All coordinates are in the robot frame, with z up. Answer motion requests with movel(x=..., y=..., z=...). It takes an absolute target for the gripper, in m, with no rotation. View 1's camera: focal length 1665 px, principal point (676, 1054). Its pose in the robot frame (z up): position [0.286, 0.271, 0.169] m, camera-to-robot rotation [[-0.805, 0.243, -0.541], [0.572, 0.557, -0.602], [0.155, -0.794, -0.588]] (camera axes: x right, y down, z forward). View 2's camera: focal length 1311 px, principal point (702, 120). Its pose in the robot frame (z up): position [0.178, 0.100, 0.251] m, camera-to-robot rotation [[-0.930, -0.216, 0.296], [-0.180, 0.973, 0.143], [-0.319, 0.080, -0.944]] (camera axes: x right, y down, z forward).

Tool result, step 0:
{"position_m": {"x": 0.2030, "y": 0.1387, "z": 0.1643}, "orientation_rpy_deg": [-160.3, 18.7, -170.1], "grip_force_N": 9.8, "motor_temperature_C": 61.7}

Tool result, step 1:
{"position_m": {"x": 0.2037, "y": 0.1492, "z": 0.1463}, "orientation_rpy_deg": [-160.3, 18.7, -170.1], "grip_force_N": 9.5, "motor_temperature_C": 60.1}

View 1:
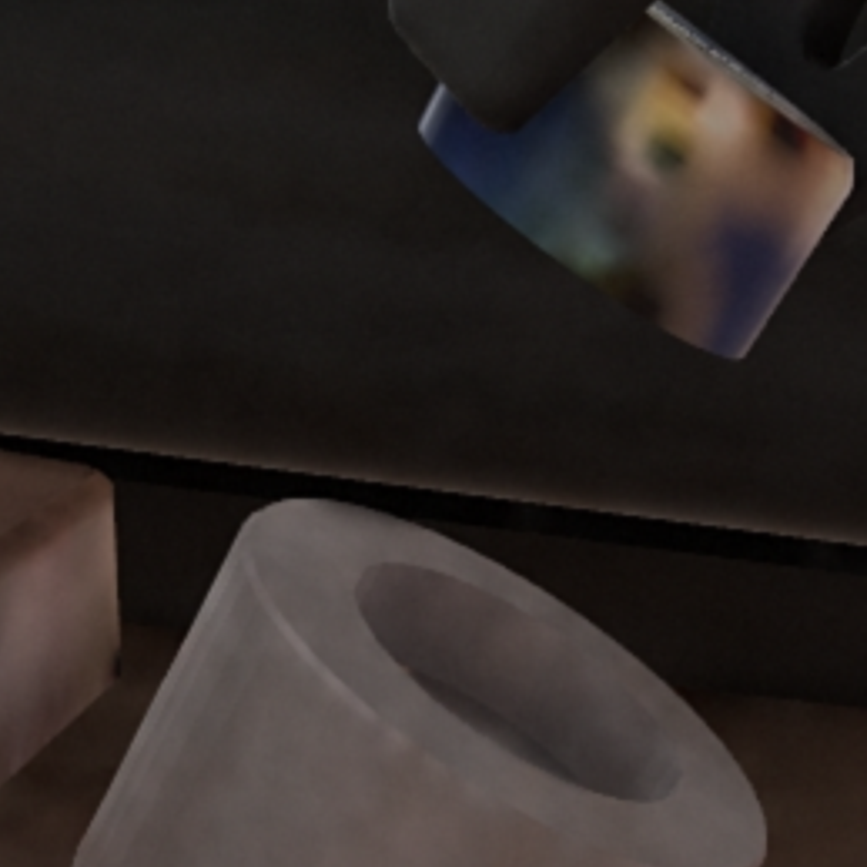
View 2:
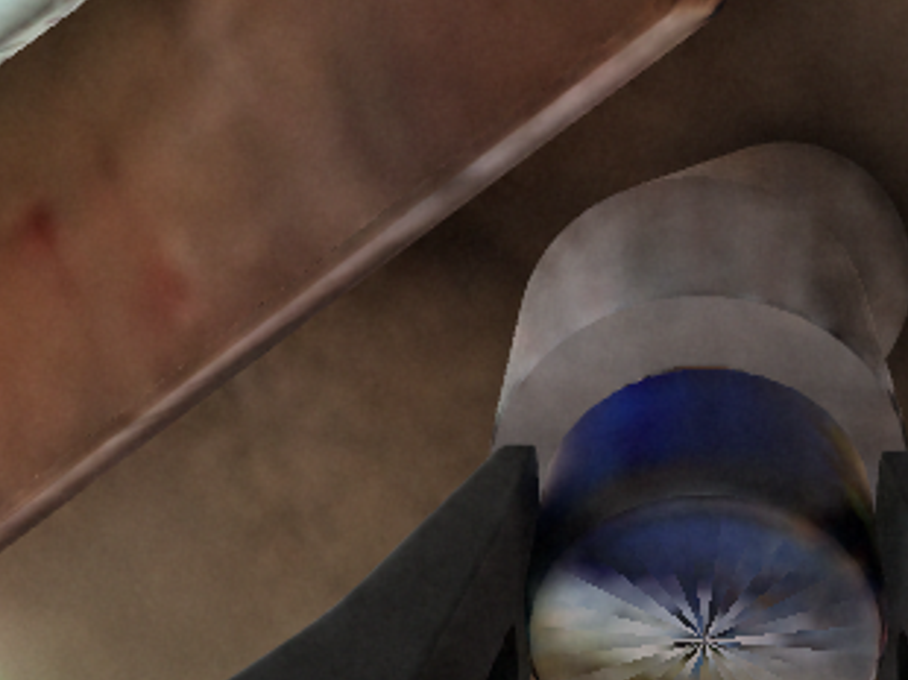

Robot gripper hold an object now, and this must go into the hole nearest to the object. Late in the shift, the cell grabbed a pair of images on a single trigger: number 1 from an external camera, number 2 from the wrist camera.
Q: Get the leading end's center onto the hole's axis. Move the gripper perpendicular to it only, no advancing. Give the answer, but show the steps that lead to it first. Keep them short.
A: Now at {"x": 0.2037, "y": 0.1492, "z": 0.1463}
Move by {"x": -0.0018, "y": 0.0170, "z": -0.0043}
x: 0.2037 - 0.0018 = 0.2019
y: 0.1492 + 0.0170 = 0.1662
z: 0.1463 - 0.0043 = 0.1420
Answer: movel(x=0.2019, y=0.1662, z=0.1420)

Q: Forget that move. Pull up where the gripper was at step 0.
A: {"x": 0.2030, "y": 0.1387, "z": 0.1643}
